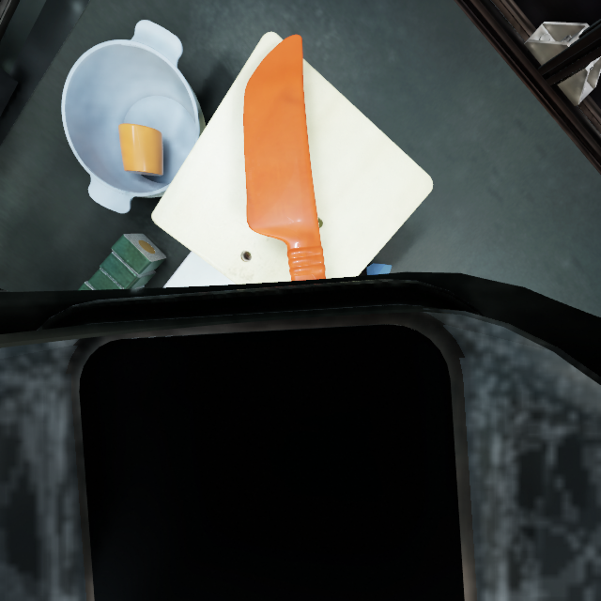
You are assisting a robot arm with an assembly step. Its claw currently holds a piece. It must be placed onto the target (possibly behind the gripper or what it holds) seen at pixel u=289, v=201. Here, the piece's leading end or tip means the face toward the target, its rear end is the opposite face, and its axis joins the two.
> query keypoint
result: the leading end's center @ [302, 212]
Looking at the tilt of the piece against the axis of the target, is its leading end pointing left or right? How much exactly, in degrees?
Right, 1.8°
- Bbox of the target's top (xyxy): [147, 24, 439, 338]
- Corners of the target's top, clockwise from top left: [268, 24], [439, 183], [306, 338], [147, 218]

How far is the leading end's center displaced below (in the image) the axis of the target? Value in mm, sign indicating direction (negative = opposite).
9.8

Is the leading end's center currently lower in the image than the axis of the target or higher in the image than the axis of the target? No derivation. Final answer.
Lower
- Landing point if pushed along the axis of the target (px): [302, 215]

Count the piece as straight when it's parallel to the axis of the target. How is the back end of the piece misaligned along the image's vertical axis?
Tilted up

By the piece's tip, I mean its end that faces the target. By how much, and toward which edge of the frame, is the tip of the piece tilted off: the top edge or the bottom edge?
11.9° toward the bottom edge
